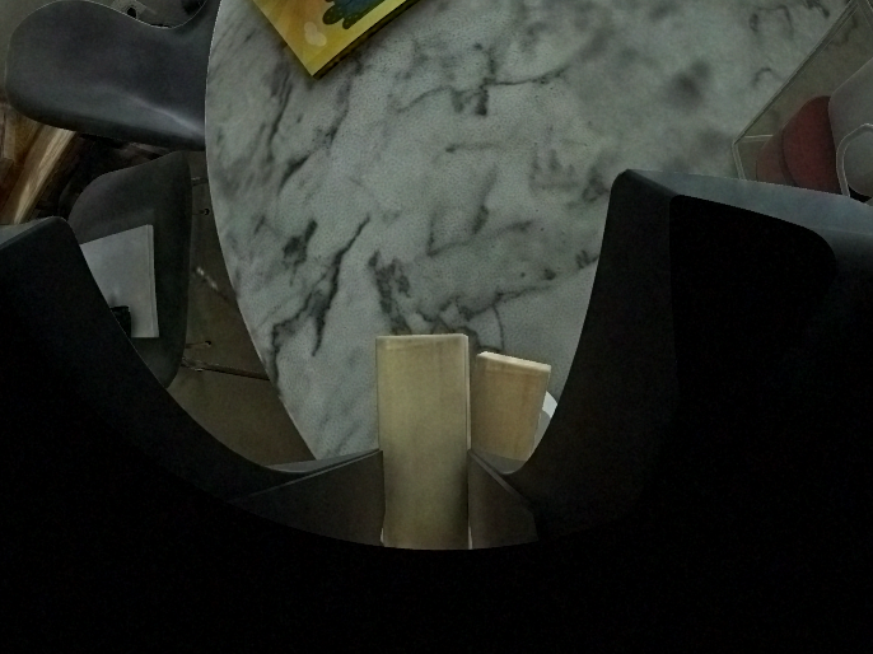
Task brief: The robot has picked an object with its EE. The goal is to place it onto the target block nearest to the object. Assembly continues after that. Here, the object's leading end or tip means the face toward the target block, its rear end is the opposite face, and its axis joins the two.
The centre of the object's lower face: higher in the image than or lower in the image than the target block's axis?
Higher

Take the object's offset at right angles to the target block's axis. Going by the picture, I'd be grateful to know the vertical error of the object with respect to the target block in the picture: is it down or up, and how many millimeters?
Up, 8 mm

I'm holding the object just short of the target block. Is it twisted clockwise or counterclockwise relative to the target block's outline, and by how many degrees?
Counterclockwise, 13 degrees.

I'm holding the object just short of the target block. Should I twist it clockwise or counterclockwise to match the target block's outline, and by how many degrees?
Clockwise, 13 degrees.

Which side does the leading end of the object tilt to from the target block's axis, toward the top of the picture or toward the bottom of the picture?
Down

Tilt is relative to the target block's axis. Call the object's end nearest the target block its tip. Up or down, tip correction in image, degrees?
Up 5°

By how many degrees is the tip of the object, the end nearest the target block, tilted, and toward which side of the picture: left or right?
9° to the left

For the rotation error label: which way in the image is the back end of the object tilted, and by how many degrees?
Right, 9°

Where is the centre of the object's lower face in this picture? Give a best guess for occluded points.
(430, 461)

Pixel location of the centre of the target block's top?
(488, 471)

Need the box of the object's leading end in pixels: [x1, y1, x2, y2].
[387, 335, 472, 573]

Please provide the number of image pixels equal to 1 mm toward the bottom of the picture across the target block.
2.8

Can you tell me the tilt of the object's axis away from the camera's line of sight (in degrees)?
16 degrees

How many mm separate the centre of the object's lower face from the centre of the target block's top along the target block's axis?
19 mm

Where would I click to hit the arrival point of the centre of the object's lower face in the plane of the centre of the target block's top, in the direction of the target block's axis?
(447, 445)

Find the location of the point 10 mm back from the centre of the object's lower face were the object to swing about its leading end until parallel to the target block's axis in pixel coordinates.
(419, 472)
